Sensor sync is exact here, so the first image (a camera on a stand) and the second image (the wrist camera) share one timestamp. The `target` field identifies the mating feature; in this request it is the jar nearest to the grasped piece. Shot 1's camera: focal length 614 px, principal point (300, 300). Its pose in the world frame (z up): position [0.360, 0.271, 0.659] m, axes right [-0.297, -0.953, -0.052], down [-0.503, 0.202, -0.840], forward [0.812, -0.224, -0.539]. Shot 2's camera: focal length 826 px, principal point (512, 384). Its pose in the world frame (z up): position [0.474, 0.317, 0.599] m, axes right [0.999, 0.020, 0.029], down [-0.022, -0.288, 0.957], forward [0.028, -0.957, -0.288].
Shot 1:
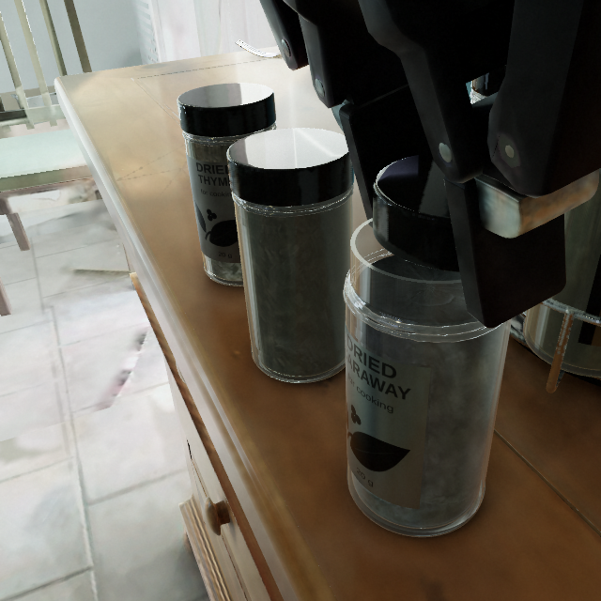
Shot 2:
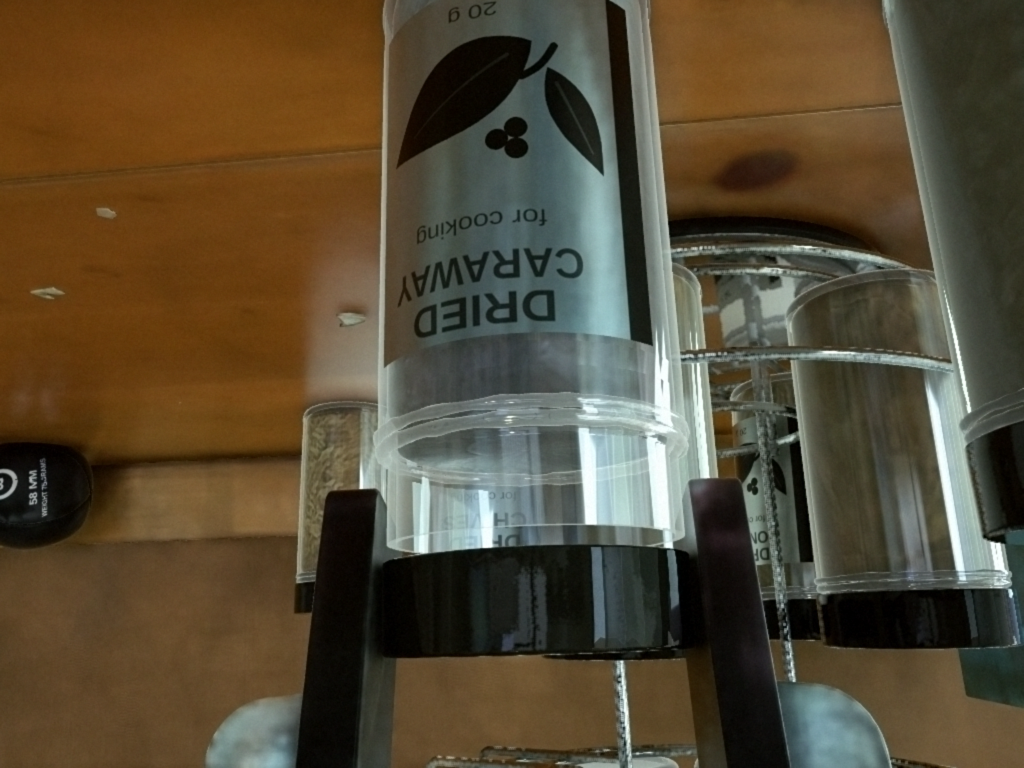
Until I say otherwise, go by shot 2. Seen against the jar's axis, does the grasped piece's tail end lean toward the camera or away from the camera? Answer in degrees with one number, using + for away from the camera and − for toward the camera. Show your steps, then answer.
If it were straight, the grasped piece would be seen about 85° from end-on
It's seen about 85° from end-on
Its tail end leans 85 - 85 = 0°
=> 0
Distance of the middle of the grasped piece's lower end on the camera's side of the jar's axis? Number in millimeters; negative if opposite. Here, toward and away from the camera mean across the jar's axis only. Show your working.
Shot 2: leading end at (535, 561), jar at (535, 542)
Shot 1: leading end at (462, 228), jar at (431, 241)
Let g be the gap along the axis, d the offset away from shot 2's camera, and s the offset to the right in shot 2
s ≈ -0.1 mm
In shot 2 it looks 2.7 mm out along the axis: 0.99 g + 0.1 d = 2.7
In shot 1 it looks 7.2 mm across the axis (right is positive): 0.85 d - 0.53 s = 7.2
Solving: g = 1.9 mm, d = 8.4 mm
=> -8.4
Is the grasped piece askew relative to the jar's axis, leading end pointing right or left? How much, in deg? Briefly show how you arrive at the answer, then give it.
Leading end at (535, 561)
10 mm back along its center line: (538, 633)
If it were straight, that would be at (538, 633)
The difference has a component of 0.1 px right
At about 7.08 px/mm, that's 0.1 / 7.08 = 0.0 mm
Its tail end leans asin(0.0 / 10) = 0° that way
=> 0 deg
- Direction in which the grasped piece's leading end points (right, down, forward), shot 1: [0.06, 0.84, 0.54]
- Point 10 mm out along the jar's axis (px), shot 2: (538, 619)
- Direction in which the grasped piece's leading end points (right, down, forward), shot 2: [-0.03, -0.95, 0.30]
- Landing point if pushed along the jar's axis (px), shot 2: (535, 548)
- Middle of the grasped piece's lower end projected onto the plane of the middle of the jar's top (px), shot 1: (461, 234)
